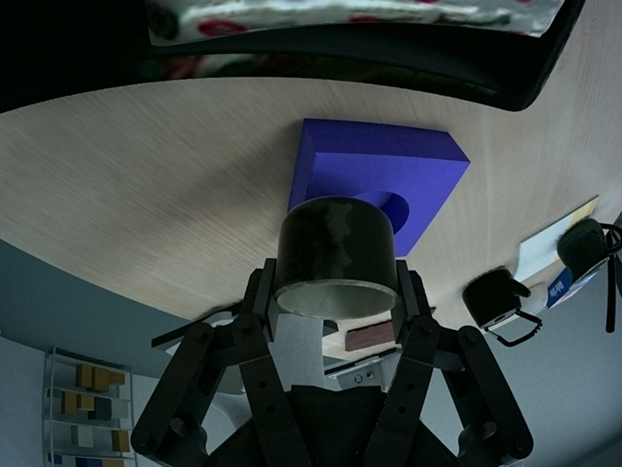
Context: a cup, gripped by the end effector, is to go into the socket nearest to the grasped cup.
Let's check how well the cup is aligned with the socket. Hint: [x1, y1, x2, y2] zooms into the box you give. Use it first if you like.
[140, 50, 440, 350]
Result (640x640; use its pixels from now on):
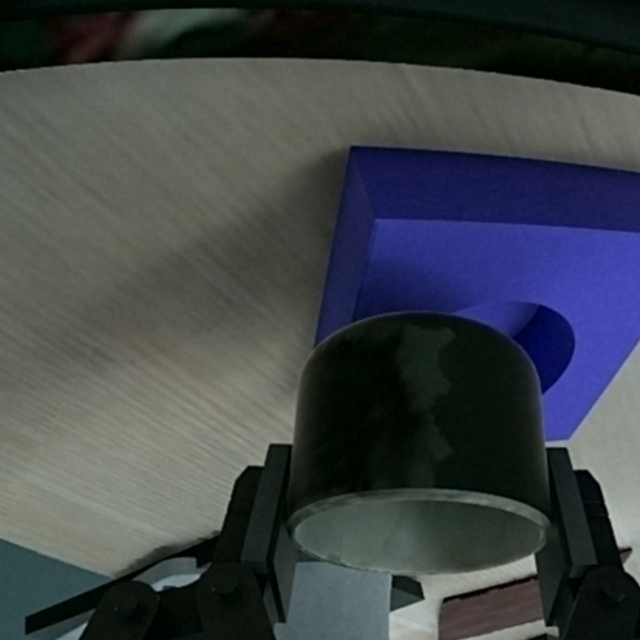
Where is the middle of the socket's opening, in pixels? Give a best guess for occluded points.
[479, 372]
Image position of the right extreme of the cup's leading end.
[524, 357]
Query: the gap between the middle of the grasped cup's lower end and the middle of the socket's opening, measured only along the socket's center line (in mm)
14.5
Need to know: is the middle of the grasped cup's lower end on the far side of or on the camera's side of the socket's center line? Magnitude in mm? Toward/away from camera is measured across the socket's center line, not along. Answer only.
31.6 mm to the camera's side
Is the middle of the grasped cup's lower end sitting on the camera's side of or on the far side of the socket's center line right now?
camera's side
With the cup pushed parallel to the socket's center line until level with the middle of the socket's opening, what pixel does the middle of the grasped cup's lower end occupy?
[405, 326]
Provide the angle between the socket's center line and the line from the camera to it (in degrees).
57
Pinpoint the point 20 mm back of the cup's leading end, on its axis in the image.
[418, 443]
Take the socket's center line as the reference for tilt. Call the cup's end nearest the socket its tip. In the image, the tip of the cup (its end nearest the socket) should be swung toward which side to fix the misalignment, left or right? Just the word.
left
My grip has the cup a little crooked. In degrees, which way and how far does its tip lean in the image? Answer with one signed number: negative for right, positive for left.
-14°
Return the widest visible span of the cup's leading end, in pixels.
212
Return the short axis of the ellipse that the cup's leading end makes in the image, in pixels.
113
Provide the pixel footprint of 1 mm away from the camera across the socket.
1.9
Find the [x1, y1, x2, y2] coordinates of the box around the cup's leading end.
[312, 306, 525, 419]
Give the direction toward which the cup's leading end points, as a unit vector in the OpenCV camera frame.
[0.04, -0.86, 0.51]
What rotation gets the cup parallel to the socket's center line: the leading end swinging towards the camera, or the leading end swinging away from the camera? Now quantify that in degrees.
1° away
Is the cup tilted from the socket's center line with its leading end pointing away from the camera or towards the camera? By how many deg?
1° towards
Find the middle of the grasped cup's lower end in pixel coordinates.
[419, 370]
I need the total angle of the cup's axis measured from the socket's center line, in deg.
14
